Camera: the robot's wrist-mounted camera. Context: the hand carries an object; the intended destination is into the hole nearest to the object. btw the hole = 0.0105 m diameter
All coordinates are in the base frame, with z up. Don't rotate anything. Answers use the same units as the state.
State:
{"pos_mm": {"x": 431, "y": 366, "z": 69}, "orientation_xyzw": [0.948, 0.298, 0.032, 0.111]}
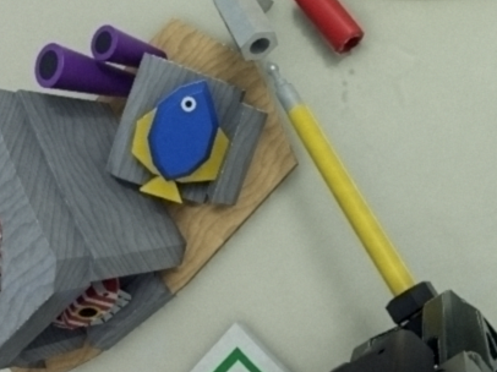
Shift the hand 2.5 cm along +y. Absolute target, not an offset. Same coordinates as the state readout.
{"x": 431, "y": 391, "z": 69}
